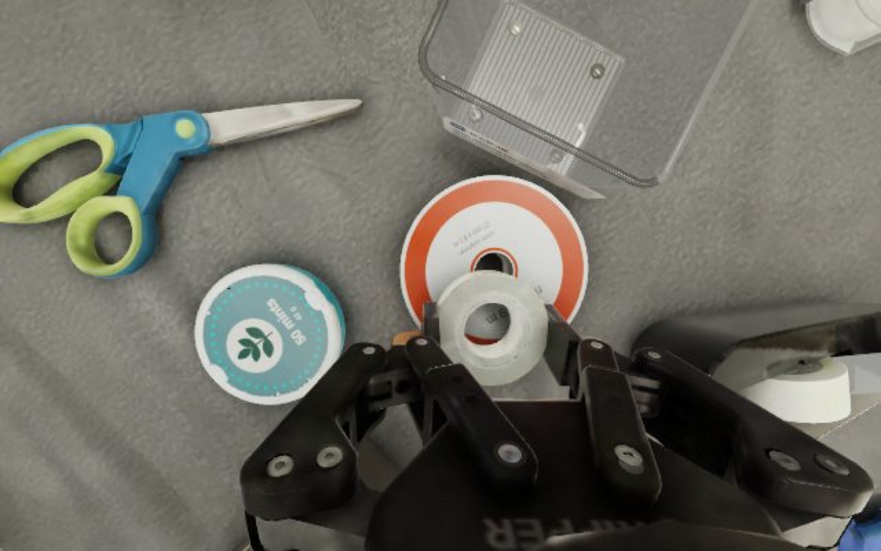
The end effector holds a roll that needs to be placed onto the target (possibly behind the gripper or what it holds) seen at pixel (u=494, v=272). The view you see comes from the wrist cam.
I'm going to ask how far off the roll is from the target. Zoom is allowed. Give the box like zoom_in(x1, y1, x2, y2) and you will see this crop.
zoom_in(290, 110, 720, 540)
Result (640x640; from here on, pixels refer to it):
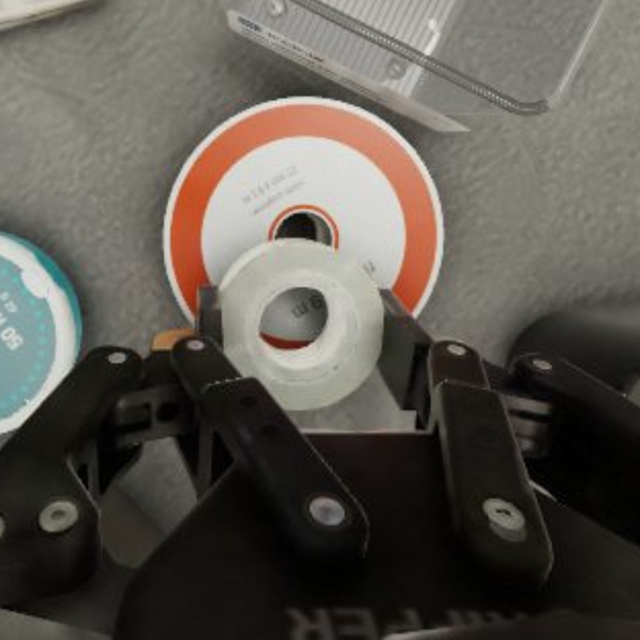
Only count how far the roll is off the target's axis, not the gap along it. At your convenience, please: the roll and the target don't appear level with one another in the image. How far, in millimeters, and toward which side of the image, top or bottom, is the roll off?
Toward the bottom, 24.2 mm
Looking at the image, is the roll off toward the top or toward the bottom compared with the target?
It's off toward the bottom of the image.
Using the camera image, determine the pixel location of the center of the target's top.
(303, 241)
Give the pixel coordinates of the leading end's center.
(295, 311)
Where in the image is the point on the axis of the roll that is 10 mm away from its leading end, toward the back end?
(300, 318)
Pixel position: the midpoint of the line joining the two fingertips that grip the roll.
(291, 309)
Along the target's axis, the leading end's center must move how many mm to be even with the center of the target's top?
Unclear when looking along the axis: probably 2 to 21 mm. A look from the side would settle it.
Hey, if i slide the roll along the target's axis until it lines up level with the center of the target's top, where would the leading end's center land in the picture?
(292, 308)
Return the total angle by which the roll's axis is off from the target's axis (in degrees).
1
